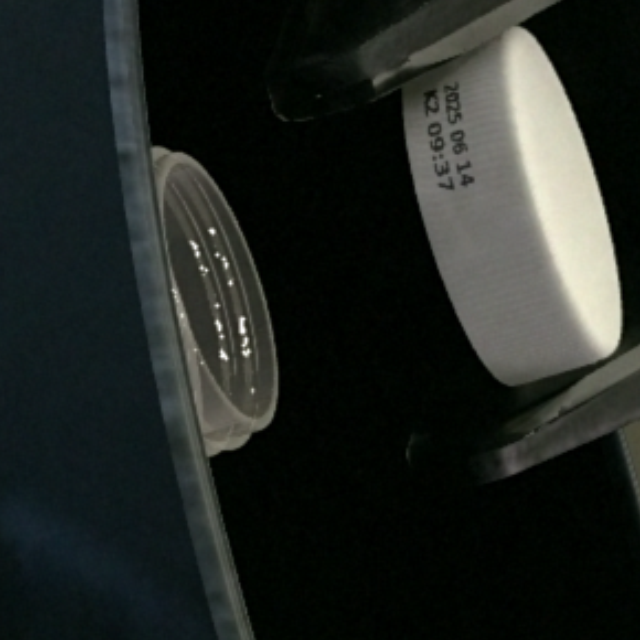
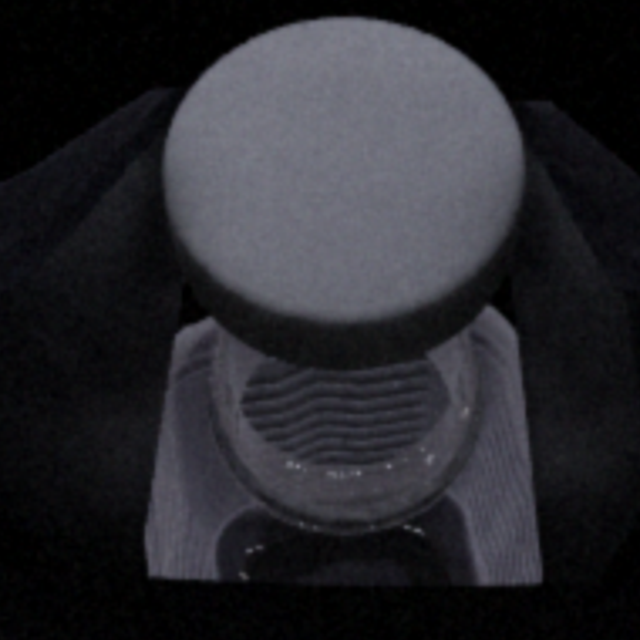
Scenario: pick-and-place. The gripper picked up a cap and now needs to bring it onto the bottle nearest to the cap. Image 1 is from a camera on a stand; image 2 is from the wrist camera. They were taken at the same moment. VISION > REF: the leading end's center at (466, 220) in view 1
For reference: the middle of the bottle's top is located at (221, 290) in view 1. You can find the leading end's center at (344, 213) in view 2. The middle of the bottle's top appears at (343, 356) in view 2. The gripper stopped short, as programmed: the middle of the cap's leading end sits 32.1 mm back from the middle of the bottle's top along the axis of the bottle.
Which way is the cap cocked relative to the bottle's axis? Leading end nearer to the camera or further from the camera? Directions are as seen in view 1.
further

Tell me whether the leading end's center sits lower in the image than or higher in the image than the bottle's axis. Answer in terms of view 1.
lower

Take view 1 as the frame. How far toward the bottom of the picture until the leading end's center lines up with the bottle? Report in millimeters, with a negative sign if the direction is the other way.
-0.7

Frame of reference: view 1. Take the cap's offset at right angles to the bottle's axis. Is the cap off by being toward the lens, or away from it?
Toward the lens, 4.9 mm.

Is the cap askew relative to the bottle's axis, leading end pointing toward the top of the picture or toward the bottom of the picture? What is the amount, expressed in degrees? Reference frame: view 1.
1° up
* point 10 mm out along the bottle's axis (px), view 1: (298, 266)
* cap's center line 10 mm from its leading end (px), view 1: (547, 195)
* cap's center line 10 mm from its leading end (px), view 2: (343, 166)
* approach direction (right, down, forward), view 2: [0.01, 0.62, 0.78]
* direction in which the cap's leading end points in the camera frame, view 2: [0.01, 0.64, 0.76]
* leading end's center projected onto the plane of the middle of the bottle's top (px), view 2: (347, 323)
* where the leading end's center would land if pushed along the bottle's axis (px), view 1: (211, 299)
